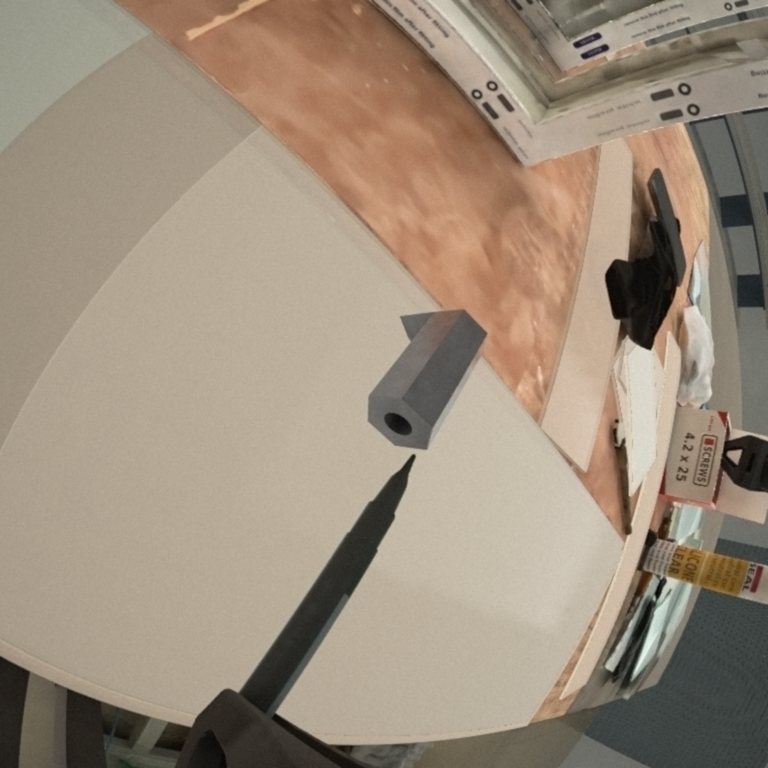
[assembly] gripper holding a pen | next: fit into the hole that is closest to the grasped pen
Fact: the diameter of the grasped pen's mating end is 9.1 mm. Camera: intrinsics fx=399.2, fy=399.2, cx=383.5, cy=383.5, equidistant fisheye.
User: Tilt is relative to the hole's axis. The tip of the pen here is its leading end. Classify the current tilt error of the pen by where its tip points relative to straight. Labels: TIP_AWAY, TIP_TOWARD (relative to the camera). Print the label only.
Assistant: TIP_AWAY
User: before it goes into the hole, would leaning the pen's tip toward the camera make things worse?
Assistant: no
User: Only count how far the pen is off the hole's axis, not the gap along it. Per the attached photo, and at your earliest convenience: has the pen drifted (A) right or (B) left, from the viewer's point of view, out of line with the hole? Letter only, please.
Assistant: A
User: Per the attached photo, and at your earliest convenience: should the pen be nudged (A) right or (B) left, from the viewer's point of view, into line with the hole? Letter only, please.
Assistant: B
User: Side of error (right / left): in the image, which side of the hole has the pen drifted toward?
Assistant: Right
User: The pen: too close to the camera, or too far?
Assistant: Too far
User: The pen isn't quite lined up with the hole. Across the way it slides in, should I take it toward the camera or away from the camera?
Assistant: toward
